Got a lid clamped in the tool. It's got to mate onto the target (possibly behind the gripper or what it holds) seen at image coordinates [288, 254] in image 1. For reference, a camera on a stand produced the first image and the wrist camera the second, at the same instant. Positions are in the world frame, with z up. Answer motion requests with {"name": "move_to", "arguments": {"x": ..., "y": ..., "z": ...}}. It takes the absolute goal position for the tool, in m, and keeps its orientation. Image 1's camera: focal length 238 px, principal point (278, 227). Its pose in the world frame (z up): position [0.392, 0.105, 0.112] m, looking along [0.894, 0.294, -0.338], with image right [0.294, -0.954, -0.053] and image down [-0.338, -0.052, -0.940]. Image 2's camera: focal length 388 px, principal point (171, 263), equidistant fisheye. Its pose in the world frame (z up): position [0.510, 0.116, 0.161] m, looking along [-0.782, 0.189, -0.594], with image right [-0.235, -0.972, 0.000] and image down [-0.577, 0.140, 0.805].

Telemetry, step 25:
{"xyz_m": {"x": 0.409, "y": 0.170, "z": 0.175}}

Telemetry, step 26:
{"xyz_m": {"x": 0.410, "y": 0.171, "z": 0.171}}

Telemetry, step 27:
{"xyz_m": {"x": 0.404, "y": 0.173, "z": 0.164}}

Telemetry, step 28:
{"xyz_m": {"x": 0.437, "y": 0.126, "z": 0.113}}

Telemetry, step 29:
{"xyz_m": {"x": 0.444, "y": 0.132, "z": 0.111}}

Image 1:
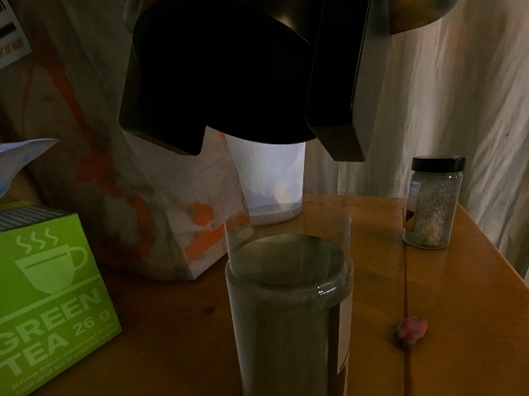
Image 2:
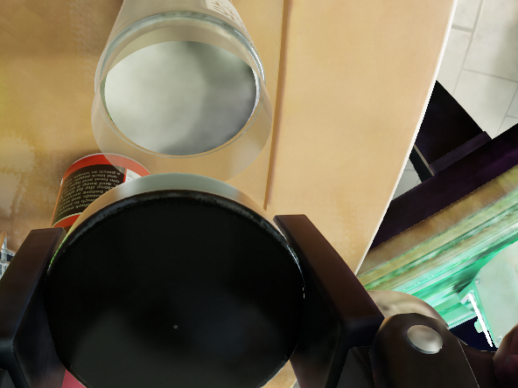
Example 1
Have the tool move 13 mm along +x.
{"name": "move_to", "arguments": {"x": 0.457, "y": 0.132, "z": 0.111}}
